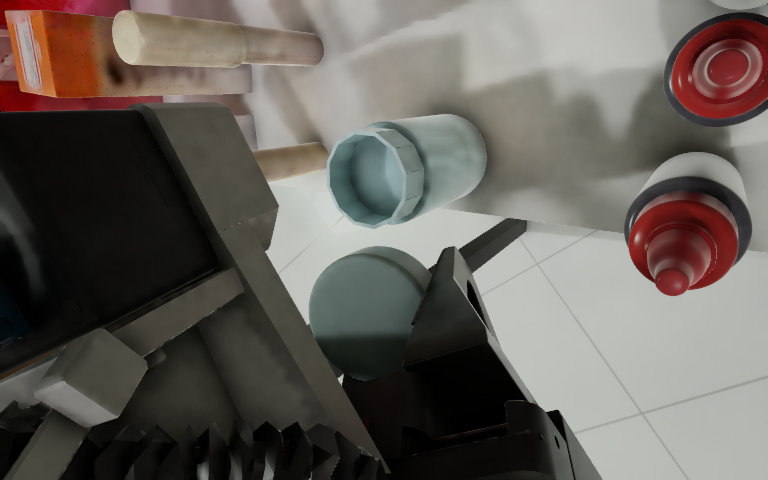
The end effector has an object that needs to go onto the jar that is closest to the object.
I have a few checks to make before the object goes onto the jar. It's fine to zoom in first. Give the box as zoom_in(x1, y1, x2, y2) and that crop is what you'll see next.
zoom_in(240, 0, 670, 430)
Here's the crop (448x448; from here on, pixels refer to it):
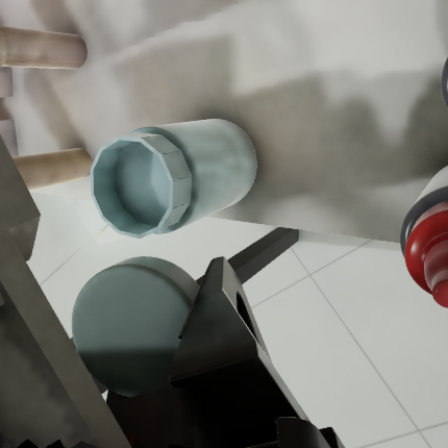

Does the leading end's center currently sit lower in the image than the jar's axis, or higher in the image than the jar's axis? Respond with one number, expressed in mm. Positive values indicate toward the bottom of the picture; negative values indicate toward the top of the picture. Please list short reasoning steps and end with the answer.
Leading end at (150, 318), jar at (129, 188)
Gap along the axis ≈ 15.8 mm
Pushed straight on, it lands at (174, 301)
Its miss has a component of 122.3 px toward the bottom of the picture
Scale that way ≈ 2.85 px/mm
Offset = 122.3 / 2.85 = 42.9 mm
=> 42.9

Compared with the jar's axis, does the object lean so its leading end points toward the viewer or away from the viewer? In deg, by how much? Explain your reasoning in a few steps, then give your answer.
Leading end at (150, 318)
10 mm back along its center line: (139, 327)
If it were straight, that would be at (132, 330)
The difference has a component of 6.5 px toward the viewer
At about 2.39 px/mm, that's 6.5 / 2.39 = 2.7 mm
Its rear end leans asin(2.7 / 10) = 16° that way, so its leading end points away from the viewer
=> 16° away

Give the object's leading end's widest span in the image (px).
129

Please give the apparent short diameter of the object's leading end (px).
115

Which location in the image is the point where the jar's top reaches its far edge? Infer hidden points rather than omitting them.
(95, 207)

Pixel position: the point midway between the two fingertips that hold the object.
(171, 290)

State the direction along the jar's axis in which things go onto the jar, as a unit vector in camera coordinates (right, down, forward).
[0.55, -0.26, 0.79]

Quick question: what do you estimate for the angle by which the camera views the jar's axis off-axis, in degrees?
37

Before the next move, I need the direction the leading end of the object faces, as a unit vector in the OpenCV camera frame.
[0.34, -0.16, 0.93]

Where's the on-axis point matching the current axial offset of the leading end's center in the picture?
(100, 196)

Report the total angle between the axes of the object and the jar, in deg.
16
